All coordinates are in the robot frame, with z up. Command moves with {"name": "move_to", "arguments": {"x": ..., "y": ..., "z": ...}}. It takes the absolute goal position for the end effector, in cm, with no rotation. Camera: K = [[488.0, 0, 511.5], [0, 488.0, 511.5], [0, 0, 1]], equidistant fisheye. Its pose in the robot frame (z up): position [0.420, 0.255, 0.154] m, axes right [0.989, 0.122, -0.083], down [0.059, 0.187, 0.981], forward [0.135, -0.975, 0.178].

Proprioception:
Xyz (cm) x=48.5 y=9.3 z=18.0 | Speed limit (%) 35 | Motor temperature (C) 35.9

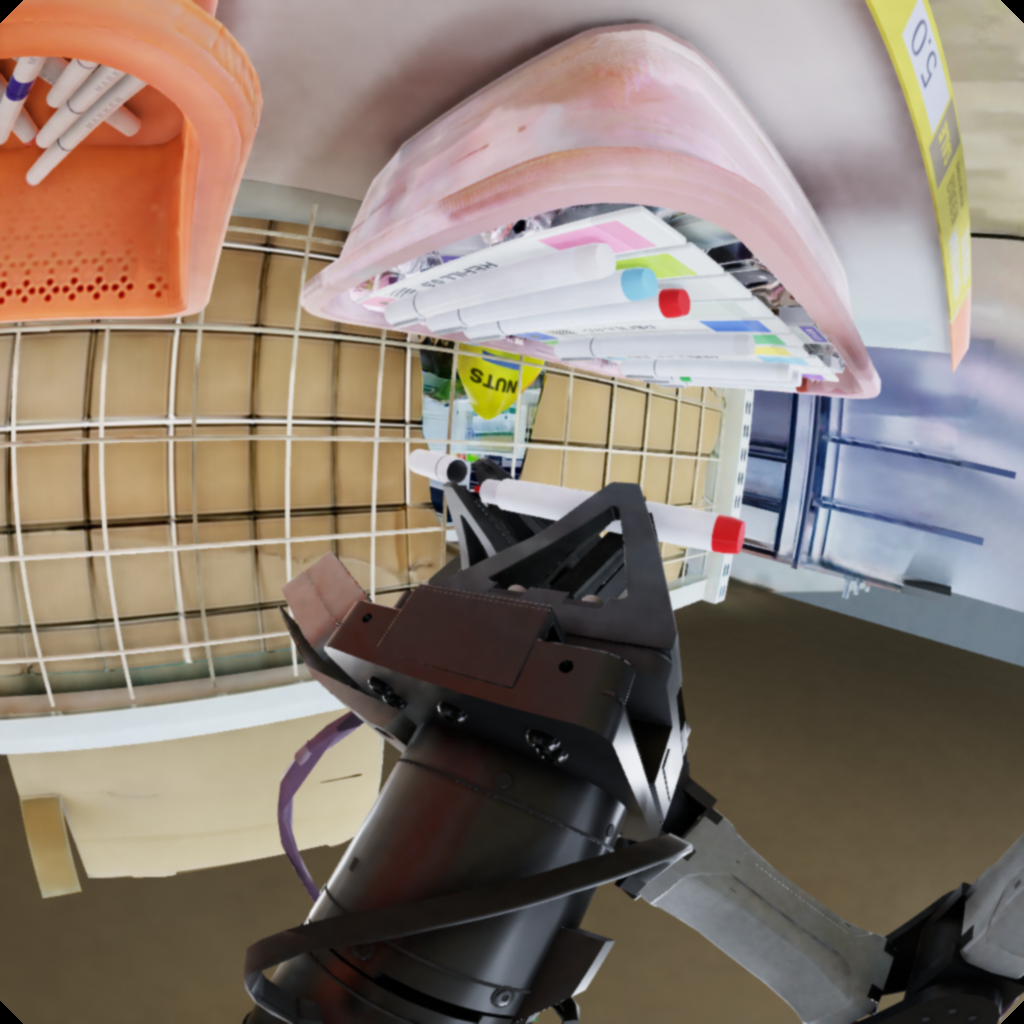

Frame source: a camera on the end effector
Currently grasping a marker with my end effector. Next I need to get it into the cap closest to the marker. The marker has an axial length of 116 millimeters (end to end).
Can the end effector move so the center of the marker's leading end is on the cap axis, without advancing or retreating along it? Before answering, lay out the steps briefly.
Now at x=48.5 y=9.3 z=18.0
Move by x=0.3 y=-0.1 z=-0.5
x: 48.5 + 0.3 = 48.8
y: 9.3 - 0.1 = 9.2
z: 18.0 - 0.5 = 17.5
Final answer: {"name": "move_to", "arguments": {"x": 48.8, "y": 9.2, "z": 17.5}}
